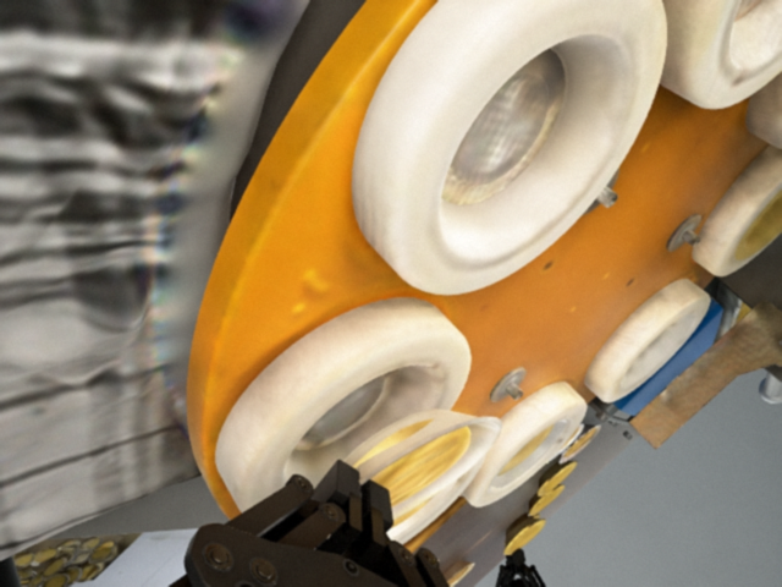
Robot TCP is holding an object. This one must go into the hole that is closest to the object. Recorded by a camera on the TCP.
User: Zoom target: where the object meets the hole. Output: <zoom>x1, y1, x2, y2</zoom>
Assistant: <zoom>170, 237, 520, 587</zoom>
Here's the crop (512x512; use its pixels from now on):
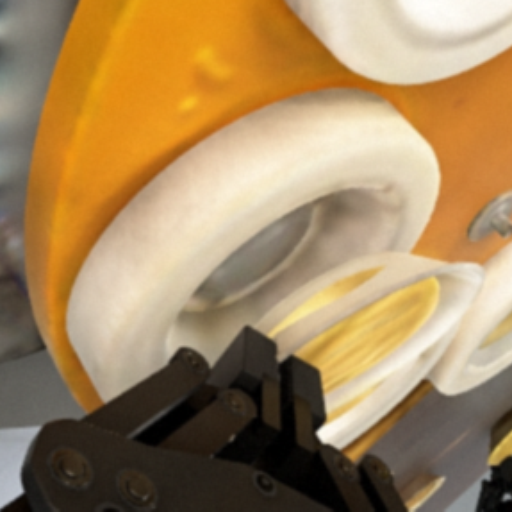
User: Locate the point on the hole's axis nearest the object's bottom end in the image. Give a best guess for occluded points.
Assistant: (314, 324)
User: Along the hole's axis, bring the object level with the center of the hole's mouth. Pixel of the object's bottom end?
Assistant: (296, 269)
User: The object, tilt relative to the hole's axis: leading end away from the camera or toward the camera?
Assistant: Toward
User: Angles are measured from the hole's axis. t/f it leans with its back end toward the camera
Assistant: false
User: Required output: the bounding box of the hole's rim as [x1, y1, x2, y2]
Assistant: [165, 188, 394, 378]
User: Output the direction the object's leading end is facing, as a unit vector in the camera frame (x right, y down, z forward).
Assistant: [-0.49, -0.73, 0.48]
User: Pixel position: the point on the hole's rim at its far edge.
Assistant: (314, 323)
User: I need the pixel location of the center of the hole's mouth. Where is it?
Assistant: (286, 286)
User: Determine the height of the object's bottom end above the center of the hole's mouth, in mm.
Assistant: 12.6 mm
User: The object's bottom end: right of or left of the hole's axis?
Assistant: Right
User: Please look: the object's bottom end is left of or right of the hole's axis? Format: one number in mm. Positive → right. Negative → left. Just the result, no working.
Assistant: 4.4
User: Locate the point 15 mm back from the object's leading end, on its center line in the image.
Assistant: (355, 361)
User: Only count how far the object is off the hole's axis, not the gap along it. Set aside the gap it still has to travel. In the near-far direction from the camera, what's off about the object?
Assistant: It's too near the camera.
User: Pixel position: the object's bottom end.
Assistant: (324, 308)
